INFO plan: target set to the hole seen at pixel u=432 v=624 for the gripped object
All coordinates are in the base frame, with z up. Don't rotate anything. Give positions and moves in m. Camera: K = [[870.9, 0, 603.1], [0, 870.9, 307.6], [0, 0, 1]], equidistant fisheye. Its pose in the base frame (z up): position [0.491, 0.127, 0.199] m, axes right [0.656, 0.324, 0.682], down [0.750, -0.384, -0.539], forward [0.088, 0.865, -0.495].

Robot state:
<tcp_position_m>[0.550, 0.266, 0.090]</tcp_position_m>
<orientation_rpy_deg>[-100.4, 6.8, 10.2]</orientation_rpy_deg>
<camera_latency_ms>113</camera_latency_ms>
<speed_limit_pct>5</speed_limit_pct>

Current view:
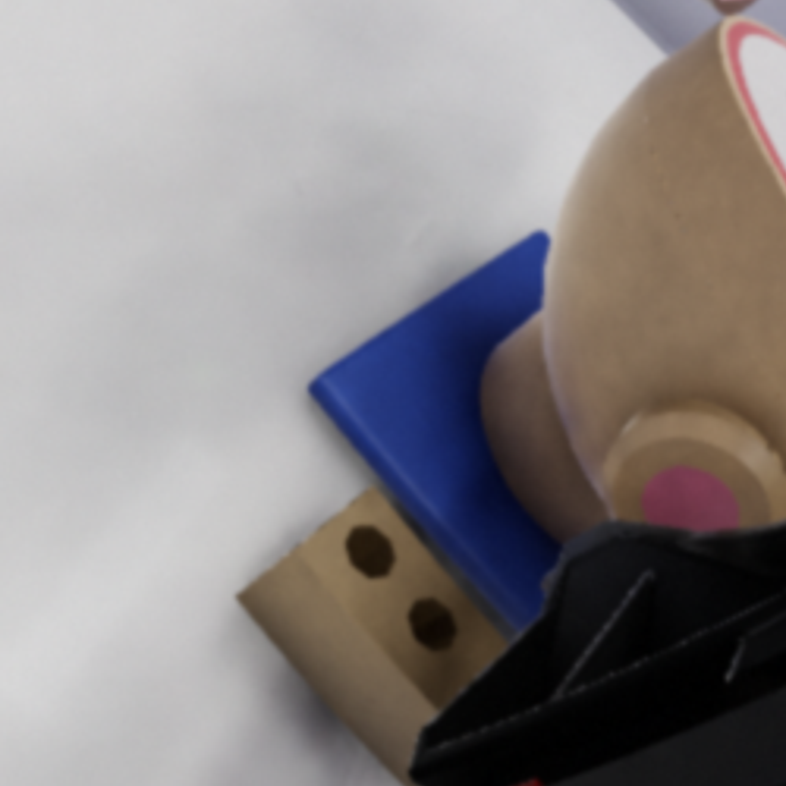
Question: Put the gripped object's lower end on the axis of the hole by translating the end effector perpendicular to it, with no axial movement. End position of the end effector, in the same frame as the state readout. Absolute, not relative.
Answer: [0.541, 0.255, 0.090]
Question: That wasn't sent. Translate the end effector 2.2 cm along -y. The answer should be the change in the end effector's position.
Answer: [0.000, -0.022, 0.000]
